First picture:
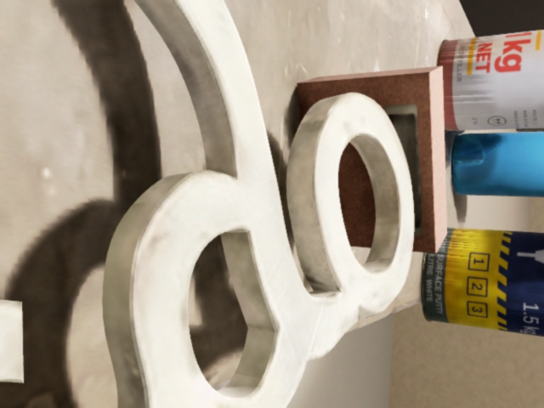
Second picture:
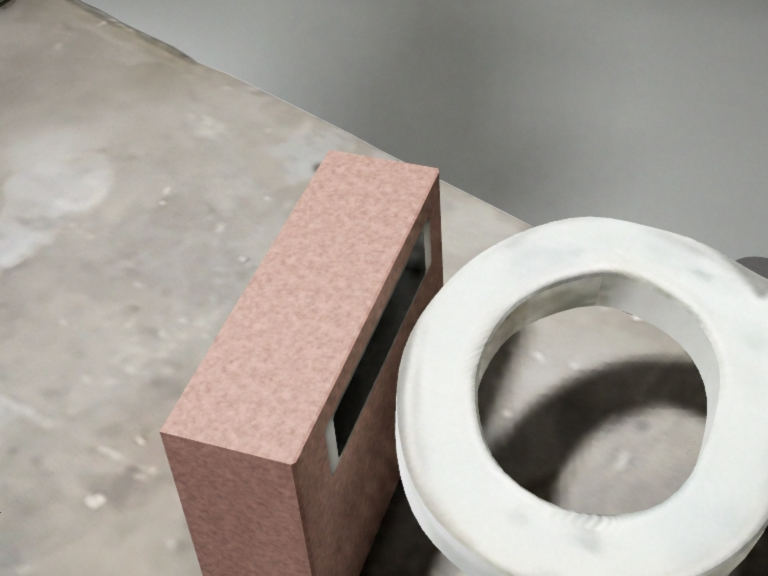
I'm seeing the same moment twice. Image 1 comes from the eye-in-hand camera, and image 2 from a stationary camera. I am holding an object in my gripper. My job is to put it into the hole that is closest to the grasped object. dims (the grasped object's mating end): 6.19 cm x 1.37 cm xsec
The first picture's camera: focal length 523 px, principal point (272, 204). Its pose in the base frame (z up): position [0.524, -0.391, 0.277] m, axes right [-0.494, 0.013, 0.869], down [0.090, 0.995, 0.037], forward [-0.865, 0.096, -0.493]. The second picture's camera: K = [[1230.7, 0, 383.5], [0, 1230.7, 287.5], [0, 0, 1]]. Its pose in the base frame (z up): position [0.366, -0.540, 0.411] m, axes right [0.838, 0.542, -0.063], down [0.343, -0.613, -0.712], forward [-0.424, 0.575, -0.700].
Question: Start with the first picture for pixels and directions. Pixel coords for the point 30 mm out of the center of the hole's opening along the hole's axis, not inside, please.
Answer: (387, 189)
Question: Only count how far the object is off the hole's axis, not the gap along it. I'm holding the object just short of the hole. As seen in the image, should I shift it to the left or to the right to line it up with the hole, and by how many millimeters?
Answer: To the right, 3 mm
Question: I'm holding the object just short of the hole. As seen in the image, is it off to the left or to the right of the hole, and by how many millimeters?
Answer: To the left, 3 mm
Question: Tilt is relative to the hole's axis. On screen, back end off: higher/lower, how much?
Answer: Lower, 6°
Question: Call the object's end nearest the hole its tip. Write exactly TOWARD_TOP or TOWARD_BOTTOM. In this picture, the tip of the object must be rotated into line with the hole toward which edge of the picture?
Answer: TOWARD_BOTTOM
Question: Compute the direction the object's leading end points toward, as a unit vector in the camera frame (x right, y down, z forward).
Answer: [0.56, -0.40, 0.72]
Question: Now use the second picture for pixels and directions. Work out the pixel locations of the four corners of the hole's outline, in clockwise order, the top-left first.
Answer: (423, 229), (425, 271), (338, 459), (332, 417)
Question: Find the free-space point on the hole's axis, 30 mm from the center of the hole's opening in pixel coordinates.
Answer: (507, 364)
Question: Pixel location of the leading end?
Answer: (401, 368)
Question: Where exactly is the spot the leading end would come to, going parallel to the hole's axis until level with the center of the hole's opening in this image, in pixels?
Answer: (375, 363)
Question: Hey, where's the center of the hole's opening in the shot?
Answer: (383, 338)
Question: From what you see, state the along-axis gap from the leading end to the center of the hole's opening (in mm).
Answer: 6 mm
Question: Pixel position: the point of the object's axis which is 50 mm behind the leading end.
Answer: (615, 417)
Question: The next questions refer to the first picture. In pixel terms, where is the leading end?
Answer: (395, 164)
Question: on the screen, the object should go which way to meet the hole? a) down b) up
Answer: a
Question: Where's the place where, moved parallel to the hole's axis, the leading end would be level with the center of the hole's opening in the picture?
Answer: (399, 161)
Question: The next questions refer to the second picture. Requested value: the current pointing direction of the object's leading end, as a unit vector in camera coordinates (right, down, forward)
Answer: [-0.97, -0.21, 0.13]
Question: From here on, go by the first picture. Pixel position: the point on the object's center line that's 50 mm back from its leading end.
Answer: (352, 202)
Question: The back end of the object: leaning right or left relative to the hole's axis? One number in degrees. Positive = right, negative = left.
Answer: -6
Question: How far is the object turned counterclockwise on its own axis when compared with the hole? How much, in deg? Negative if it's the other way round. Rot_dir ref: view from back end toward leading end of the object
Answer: 10
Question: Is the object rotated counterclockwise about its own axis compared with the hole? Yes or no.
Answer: Yes
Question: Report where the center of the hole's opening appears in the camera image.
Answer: (403, 172)
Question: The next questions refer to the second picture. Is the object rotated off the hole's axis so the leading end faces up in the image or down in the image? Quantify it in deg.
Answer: 0°
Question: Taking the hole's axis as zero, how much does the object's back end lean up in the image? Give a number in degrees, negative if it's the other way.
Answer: 0
